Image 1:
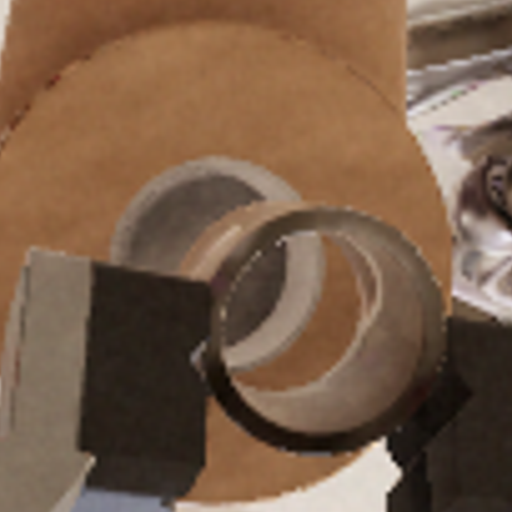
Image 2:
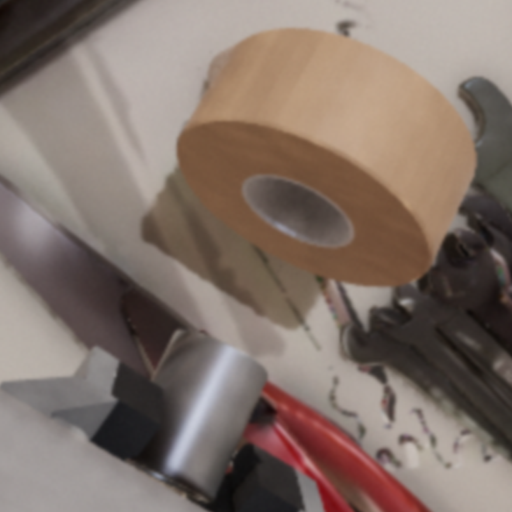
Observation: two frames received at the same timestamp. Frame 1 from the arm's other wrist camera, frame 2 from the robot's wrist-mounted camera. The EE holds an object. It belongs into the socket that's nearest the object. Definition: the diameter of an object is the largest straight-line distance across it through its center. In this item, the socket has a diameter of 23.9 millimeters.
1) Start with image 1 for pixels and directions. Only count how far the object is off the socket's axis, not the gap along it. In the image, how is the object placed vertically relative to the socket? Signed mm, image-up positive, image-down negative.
-2 mm
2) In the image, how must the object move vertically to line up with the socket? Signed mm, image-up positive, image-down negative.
+2 mm
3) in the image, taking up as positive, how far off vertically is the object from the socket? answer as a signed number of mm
-2 mm
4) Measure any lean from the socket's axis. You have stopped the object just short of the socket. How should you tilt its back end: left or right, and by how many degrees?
Right, 3°
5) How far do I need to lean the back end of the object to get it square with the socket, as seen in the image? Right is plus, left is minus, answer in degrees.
3°
